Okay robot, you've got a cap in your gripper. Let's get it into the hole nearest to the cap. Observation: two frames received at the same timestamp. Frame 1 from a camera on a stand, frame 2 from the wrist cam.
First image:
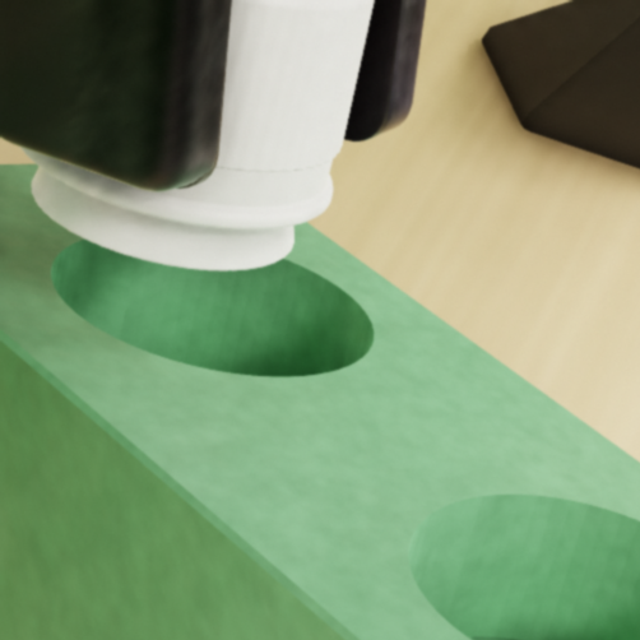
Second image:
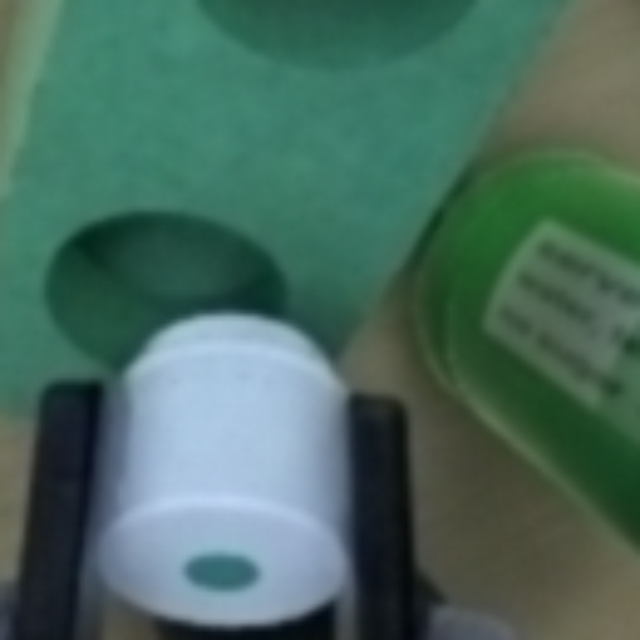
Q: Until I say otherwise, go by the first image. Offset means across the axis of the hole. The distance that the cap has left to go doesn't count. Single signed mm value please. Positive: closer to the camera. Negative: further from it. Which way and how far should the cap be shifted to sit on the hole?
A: -7
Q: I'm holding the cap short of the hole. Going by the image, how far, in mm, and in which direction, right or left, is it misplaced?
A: 7 mm, left
